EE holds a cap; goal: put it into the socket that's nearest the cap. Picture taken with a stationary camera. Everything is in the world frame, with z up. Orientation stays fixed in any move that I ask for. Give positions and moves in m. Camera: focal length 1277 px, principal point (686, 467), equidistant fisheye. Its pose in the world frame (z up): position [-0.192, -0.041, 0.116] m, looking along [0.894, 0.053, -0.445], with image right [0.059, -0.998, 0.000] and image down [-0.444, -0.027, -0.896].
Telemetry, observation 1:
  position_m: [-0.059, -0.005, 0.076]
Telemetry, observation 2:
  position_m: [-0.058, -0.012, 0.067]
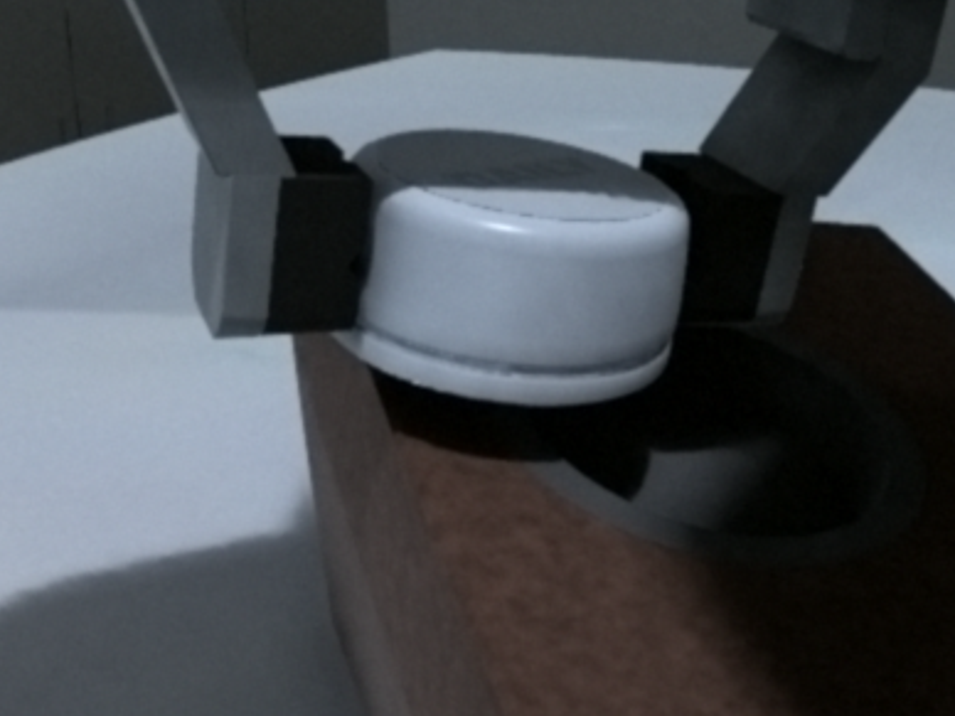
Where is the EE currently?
[-0.058, -0.012, 0.067]
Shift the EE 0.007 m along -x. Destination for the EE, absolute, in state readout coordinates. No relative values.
[-0.065, -0.012, 0.067]
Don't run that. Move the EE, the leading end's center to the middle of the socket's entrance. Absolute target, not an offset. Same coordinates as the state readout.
[-0.054, -0.036, 0.055]
